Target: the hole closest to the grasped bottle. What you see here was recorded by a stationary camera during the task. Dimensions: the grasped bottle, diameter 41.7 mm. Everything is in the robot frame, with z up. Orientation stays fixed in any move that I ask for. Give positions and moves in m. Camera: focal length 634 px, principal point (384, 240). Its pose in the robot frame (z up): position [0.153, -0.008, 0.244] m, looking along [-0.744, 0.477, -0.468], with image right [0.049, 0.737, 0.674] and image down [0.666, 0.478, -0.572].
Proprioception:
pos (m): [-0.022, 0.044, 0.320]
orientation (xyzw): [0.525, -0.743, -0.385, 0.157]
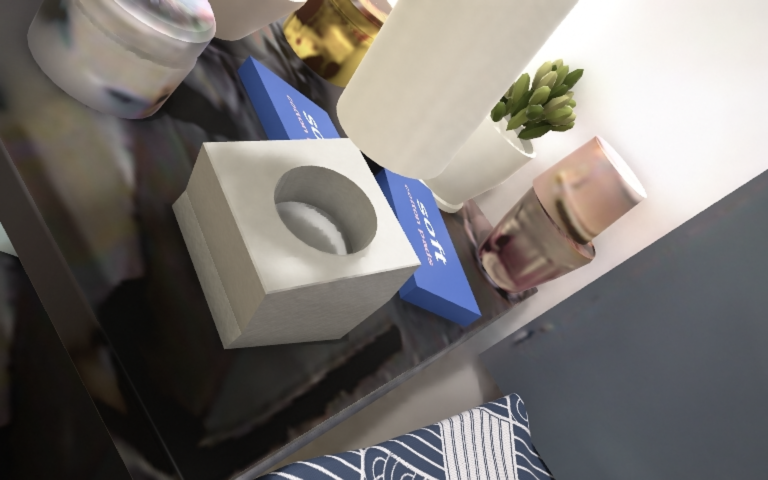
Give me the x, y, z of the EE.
[-0.022, 0.044, 0.320]
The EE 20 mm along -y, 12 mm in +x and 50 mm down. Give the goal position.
[-0.010, 0.024, 0.270]
